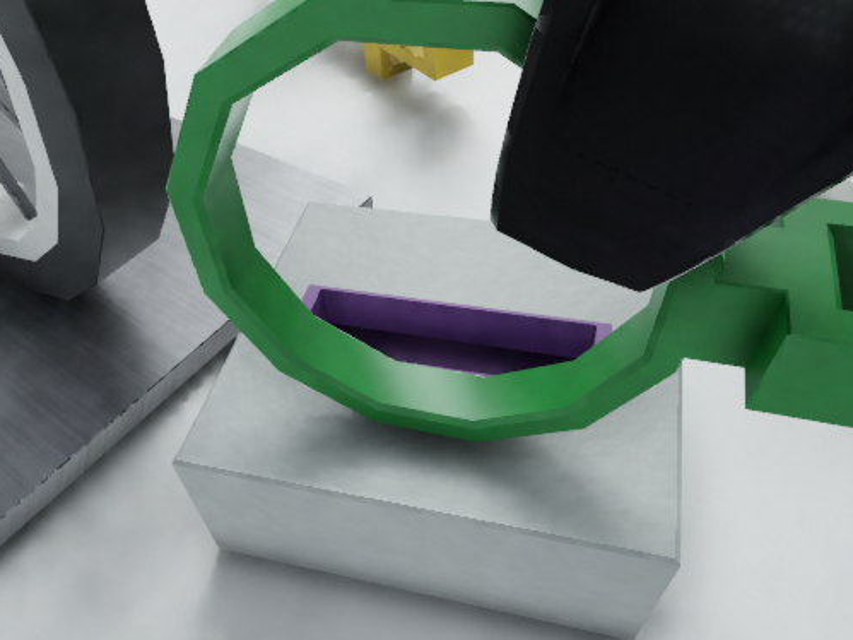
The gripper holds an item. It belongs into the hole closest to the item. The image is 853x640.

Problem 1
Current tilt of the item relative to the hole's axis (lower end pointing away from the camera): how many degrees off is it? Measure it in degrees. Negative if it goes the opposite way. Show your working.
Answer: If it were straight, the item would be seen about 38° from end-on
It's seen about 37° from end-on
Its rear end leans 38 - 37 = 1° closer to the camera, so its lower end points farther from the camera
So: 1
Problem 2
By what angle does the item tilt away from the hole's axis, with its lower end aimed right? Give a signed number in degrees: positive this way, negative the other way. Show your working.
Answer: Lower end at (432, 406)
50 mm back along its center line: (429, 170)
If it were straight, that would be at (428, 168)
The difference has a component of 1.3 px right
At about 7.83 px/mm, that's 1.3 / 7.83 = 0.2 mm
Its rear end leans asin(0.2 / 50) = 0° that way
So: 0
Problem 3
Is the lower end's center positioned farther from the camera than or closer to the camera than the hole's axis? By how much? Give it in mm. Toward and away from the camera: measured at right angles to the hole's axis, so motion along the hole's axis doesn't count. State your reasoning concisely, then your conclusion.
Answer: Lower end at (432, 406), hole at (444, 335)
Gap along the axis ≈ 3.3 mm
Pushed straight in, it lands at (432, 417)
Its miss has a component of 81.8 px closer to the camera
Scale that way ≈ 3.85 px/mm
Offset = 81.8 / 3.85 = 21.2 mm
So: closer, 21.2 mm
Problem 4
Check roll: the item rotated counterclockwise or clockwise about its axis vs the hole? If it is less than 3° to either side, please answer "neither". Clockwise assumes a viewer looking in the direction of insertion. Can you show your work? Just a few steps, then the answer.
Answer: Across its lower end, its midline runs from (368, 394) to (499, 419)
Matched to the hole, that would run from (368, 395) to (499, 417)
So it's rolled about 2° clockwise
So: neither
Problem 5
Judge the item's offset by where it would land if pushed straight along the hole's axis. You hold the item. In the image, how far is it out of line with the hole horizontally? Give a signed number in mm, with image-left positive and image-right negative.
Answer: +2.4 mm
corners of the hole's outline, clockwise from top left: (320, 288), (596, 325), (589, 389), (295, 345)
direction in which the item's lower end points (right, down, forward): [0.07, 0.60, 0.80]
